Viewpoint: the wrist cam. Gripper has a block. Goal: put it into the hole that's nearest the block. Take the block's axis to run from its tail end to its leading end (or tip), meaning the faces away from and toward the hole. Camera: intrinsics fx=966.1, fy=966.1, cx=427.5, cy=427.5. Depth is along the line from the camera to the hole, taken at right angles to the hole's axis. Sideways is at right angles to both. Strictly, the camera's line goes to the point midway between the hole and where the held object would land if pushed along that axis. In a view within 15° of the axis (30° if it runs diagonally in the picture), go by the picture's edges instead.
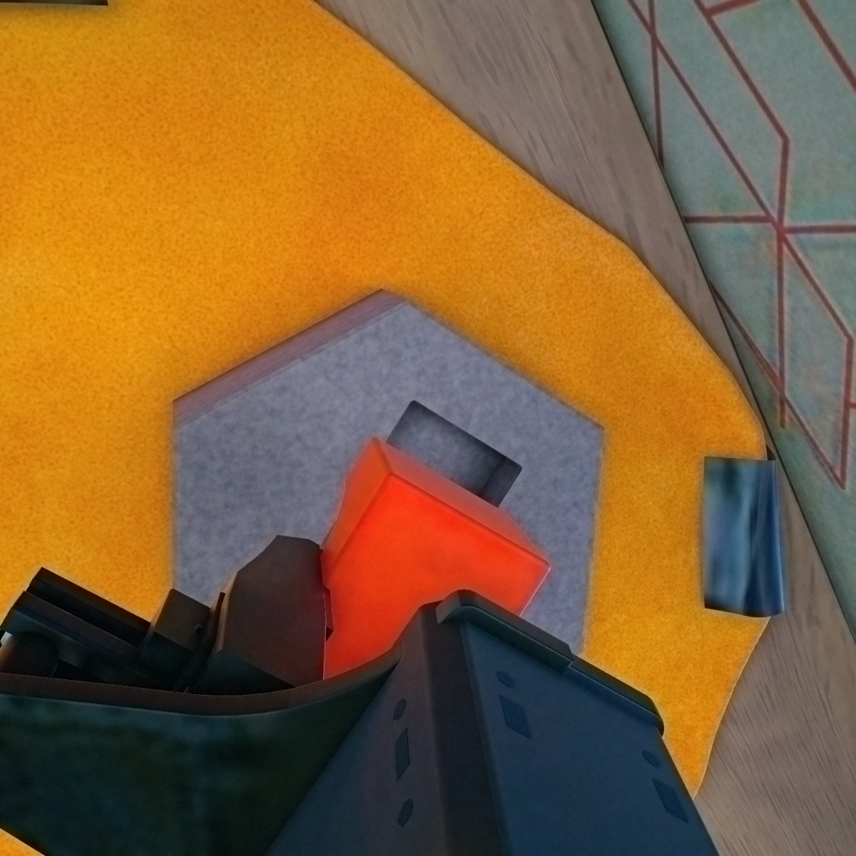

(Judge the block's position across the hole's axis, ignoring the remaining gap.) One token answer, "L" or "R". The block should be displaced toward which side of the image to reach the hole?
R
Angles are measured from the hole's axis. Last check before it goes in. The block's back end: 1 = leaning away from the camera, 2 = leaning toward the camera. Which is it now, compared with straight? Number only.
2
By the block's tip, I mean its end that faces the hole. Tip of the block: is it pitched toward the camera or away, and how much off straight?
Away, 5°
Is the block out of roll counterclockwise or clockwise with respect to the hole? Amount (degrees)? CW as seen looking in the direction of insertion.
1° counterclockwise
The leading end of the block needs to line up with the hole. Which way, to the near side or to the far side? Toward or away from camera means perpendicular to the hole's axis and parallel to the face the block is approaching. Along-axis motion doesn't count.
far side
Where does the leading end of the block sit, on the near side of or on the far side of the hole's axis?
near side
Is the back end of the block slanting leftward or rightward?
It slants leftward.
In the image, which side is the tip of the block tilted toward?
Right
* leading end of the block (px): [357, 612]
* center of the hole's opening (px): [395, 549]
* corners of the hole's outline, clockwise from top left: [412, 398], [523, 467], [380, 691], [263, 634]
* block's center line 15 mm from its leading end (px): [364, 645]
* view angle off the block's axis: 21°
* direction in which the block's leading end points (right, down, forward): [-0.14, -0.18, 0.97]
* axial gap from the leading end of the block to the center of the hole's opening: 31.7 mm
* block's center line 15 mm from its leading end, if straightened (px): [374, 648]
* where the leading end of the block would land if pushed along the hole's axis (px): [330, 552]
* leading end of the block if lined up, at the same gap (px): [433, 607]
